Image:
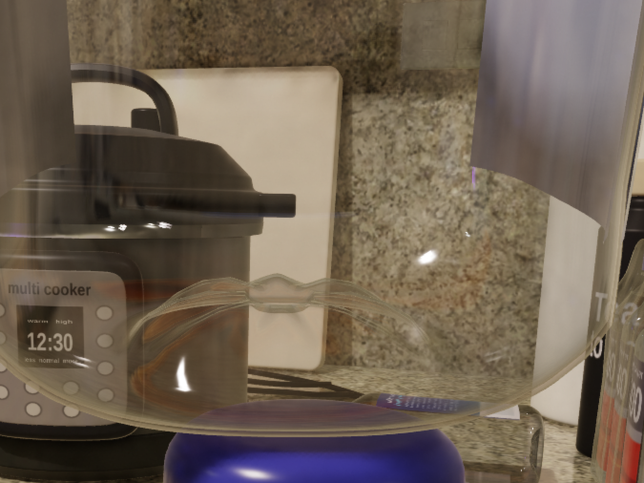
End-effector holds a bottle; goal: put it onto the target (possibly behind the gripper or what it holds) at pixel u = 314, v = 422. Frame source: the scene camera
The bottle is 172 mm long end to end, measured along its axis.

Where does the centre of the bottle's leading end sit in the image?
[278, 352]
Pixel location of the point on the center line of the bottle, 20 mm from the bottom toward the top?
[282, 175]
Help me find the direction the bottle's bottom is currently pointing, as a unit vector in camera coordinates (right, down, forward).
[-0.01, 0.92, 0.39]
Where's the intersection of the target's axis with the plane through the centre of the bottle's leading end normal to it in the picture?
[315, 375]
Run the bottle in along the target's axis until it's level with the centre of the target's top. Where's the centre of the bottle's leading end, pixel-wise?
[277, 394]
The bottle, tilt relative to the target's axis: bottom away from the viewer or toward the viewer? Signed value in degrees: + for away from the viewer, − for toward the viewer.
+10
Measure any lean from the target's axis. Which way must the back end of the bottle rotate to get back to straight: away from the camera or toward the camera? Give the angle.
Away from the camera, 10°
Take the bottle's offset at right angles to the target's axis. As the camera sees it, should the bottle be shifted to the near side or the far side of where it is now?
the near side
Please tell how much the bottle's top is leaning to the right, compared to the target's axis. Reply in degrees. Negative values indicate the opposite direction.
0
